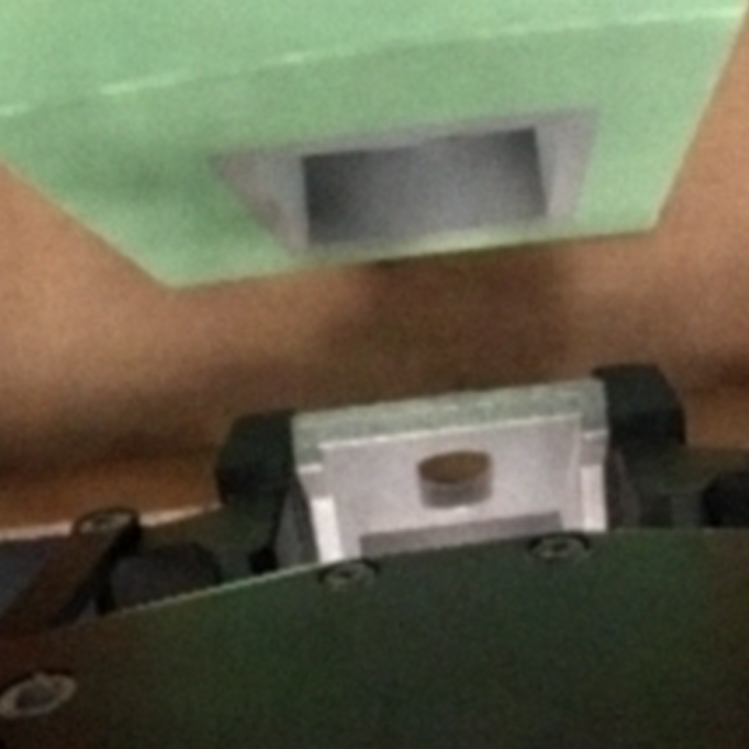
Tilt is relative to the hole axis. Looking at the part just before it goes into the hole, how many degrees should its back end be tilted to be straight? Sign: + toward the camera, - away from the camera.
-15.4°

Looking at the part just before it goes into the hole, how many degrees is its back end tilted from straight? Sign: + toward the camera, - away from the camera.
+15.4°

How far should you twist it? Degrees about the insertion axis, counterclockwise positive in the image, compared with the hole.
+2.3

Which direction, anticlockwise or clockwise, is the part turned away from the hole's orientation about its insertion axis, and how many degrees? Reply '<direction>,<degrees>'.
clockwise,2.3

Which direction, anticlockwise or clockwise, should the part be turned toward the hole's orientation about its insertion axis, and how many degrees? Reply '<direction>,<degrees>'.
anticlockwise,2.3
